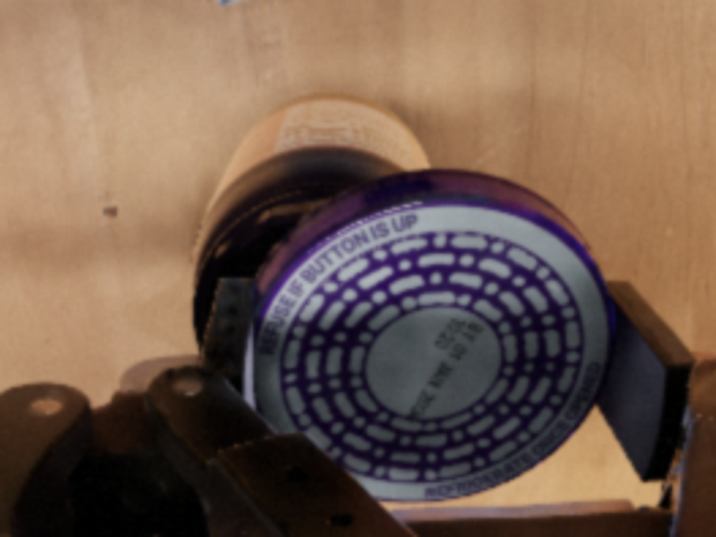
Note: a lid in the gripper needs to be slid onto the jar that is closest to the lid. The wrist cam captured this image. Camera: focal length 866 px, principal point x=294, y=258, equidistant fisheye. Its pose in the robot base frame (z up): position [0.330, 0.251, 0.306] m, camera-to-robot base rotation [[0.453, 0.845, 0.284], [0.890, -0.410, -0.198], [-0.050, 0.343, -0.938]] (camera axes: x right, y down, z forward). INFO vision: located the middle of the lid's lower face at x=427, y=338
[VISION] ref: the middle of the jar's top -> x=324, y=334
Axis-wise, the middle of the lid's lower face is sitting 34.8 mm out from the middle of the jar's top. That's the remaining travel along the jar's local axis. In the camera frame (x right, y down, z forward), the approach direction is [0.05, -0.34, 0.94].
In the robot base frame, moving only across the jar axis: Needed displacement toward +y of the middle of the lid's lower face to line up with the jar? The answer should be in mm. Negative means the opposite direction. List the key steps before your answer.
Move to the right ≈ -20.6 mm, along [0.36, 0.93, 0.00]
Move further from the camera ≈ 13.8 mm, along [0.93, -0.36, 0.00]
y: -20.6 × 0.93 + 13.8 × -0.36 = -24.1 mm
=> -24.1
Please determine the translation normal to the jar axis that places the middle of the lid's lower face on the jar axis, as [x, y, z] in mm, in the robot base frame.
[5.4, -24.2, 0.0]
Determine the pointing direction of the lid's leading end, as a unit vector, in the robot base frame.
[-0.16, 0.02, -0.99]
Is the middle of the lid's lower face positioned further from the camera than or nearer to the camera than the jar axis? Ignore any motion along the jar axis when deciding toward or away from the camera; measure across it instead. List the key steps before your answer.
Leading end at x=427, y=338, jar at x=324, y=334
Gap along the axis ≈ 34.8 mm
Pushed straight on, it lands at x=413, y=270
Its miss has a component of 57.6 px nearer to the camera
Scale that way ≈ 4.17 px/mm
Offset = 57.6 / 4.17 = 13.8 mm
=> Nearer
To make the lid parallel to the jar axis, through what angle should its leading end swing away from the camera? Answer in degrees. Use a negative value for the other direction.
9
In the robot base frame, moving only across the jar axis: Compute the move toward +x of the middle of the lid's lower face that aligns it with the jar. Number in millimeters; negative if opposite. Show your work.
Move to the right ≈ -20.6 mm, along [0.36, 0.93, 0.00]
Move further from the camera ≈ 13.8 mm, along [0.93, -0.36, 0.00]
x: -20.6 × 0.36 + 13.8 × 0.93 = 5.4 mm
=> 5.4
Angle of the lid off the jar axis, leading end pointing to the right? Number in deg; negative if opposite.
-2
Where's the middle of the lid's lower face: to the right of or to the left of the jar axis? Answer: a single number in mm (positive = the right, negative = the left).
20.6
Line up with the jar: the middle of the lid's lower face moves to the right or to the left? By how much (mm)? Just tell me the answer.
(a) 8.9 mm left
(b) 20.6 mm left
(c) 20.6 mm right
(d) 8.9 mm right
b
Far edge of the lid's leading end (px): x=429, y=474
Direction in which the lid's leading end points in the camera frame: [-0.01, -0.48, 0.88]
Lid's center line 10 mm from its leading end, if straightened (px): x=433, y=364
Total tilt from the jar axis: 9 degrees
